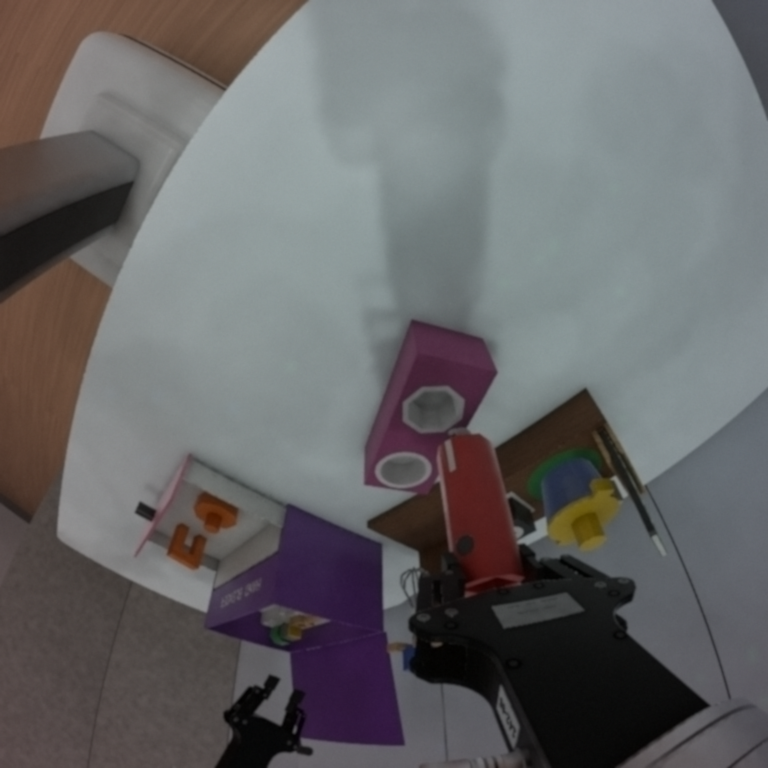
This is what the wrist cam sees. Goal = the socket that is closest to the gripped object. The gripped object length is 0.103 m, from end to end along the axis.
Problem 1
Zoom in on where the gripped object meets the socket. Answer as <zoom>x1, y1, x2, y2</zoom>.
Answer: <zoom>310, 320, 590, 600</zoom>
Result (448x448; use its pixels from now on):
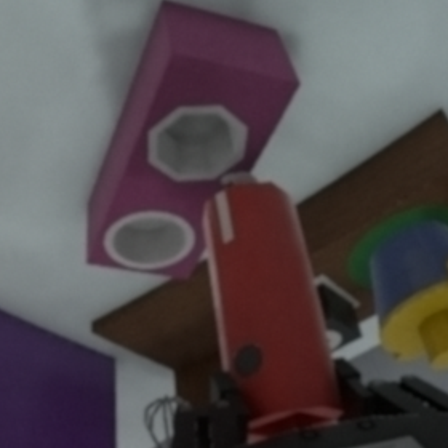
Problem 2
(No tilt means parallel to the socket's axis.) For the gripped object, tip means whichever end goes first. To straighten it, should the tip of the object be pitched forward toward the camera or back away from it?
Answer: The tip should be pitched back away from the camera.
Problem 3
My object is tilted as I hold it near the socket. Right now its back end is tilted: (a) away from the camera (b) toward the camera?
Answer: a
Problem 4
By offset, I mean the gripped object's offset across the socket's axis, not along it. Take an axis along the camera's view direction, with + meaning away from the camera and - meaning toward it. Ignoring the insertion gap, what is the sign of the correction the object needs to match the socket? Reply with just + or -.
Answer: -
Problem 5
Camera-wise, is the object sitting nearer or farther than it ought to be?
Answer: farther
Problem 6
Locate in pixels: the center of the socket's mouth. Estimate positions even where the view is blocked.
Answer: (197, 145)
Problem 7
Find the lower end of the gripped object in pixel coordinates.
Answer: (240, 179)
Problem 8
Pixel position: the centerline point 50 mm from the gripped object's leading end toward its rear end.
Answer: (262, 286)
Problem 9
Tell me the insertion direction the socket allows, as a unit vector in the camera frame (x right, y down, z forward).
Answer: [-0.02, -0.61, 0.79]
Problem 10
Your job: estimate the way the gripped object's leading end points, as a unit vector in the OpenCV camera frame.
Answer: [-0.03, -0.68, 0.73]
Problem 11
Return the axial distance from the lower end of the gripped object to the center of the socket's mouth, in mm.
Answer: 21 mm
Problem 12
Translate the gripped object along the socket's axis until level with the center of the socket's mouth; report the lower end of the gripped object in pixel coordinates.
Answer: (232, 145)
